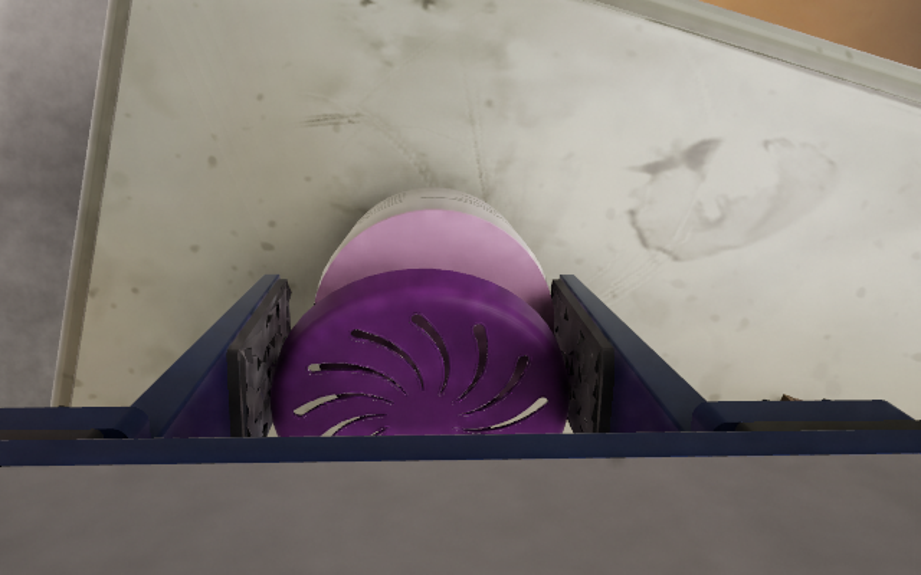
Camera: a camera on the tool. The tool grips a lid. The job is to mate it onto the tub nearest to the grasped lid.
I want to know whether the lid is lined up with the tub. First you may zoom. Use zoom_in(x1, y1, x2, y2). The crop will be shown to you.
zoom_in(130, 15, 690, 575)
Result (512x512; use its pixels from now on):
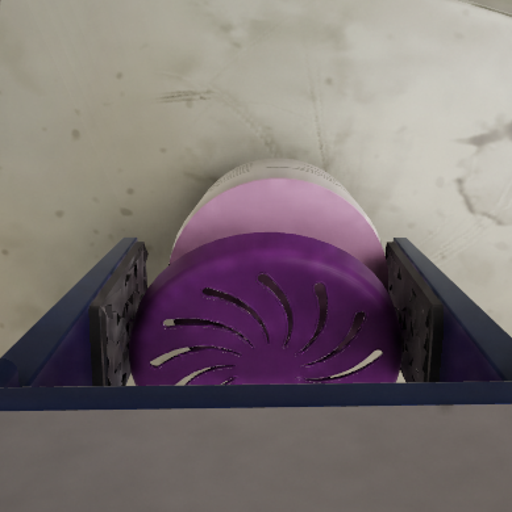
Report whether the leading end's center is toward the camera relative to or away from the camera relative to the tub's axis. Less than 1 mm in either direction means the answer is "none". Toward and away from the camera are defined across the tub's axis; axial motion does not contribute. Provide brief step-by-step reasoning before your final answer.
Leading end at [267, 344], tub at [278, 289]
Gap along the axis ≈ 15.1 mm
Pushed straight on, it lands at [267, 321]
Its miss has a component of 32.7 px away from the camera
Scale that way ≈ 3.68 px/mm
Offset = 32.7 / 3.68 = 8.9 mm
Answer: away
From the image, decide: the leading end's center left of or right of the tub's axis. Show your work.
Leading end at [267, 344], tub at [278, 289]
Gap along the axis ≈ 15.1 mm
Pushed straight on, it lands at [267, 321]
Its miss has a component of 10.7 px left
Scale that way ≈ 3.91 px/mm
Offset = 10.7 / 3.91 = 2.7 mm
Answer: left
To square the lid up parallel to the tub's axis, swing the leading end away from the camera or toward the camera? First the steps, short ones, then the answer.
Leading end at [267, 344]
10 mm back along its center line: [267, 374]
If it were straight, that would be at [266, 362]
The difference has a component of 12.4 px away from the camera
At about 4.12 px/mm, that's 12.4 / 4.12 = 3.0 mm
Its rear end leans asin(3.0 / 10) = 17° that way, so its leading end points toward the camera
Answer: away
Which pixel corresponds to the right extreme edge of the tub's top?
[389, 289]
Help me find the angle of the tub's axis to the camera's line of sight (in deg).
18 degrees
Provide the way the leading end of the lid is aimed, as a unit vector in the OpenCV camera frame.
[-0.05, -0.54, 0.84]
